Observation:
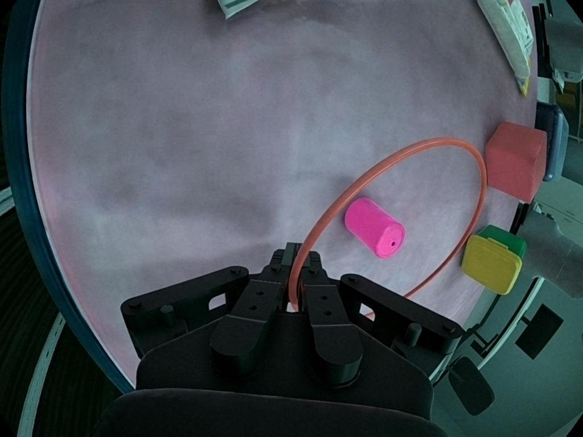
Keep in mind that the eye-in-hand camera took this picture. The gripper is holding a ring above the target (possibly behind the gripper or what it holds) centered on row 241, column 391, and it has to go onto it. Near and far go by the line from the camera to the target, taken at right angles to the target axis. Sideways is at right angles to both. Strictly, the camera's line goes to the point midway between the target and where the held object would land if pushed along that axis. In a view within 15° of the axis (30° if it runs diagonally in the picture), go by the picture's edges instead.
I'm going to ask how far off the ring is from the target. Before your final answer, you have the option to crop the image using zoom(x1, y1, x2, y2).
zoom(200, 120, 500, 420)
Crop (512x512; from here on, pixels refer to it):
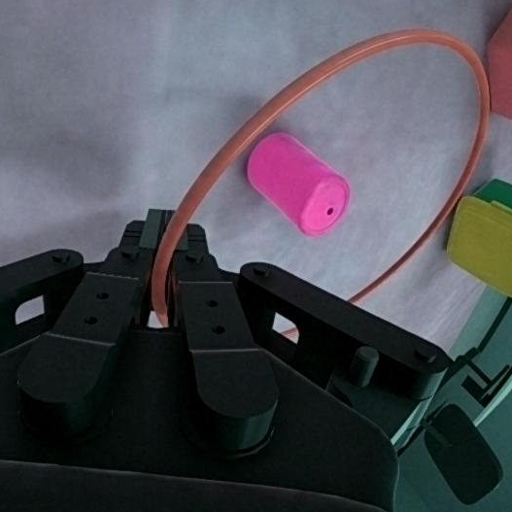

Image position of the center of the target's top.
(326, 207)

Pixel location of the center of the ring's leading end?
(348, 224)

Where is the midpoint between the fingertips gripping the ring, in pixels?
(165, 241)

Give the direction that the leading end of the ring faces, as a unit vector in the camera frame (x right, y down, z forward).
[-0.31, -0.60, 0.74]

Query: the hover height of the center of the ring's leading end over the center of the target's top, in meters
0.021 m

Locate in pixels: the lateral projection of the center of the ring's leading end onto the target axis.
(360, 234)

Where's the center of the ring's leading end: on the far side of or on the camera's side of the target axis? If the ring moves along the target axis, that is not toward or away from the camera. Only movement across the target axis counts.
camera's side

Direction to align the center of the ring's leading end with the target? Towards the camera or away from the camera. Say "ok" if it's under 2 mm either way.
away

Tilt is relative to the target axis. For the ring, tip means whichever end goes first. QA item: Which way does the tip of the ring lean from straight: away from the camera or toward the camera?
The tip leans 7.4° toward the camera.

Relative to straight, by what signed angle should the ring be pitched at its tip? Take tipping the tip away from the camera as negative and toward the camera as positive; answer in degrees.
-7.4°
